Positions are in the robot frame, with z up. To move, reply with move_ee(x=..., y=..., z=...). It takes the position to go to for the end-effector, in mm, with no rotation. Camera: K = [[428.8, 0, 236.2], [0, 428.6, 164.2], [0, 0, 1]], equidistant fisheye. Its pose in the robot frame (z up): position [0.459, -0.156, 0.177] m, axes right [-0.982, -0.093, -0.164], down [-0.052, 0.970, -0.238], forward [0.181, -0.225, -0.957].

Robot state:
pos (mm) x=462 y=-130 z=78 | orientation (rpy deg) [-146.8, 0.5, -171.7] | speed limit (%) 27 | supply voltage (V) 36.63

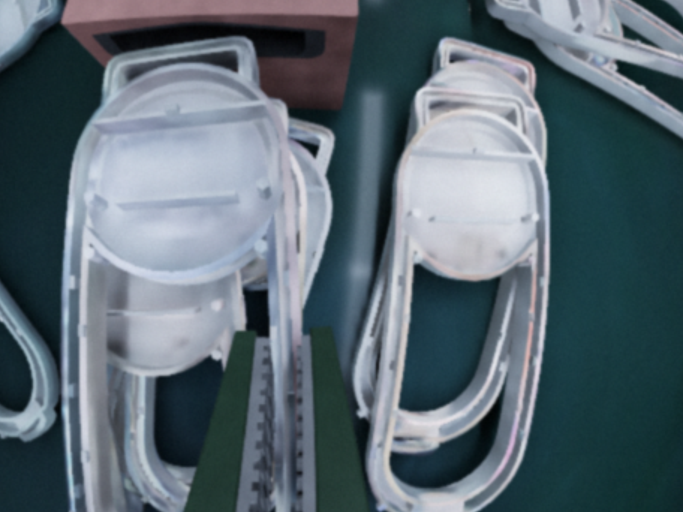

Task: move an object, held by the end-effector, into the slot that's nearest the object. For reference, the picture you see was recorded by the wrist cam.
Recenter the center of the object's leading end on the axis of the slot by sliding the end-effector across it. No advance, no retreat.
move_ee(x=455, y=-130, z=77)

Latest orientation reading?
[-146.8, 0.5, -171.7]
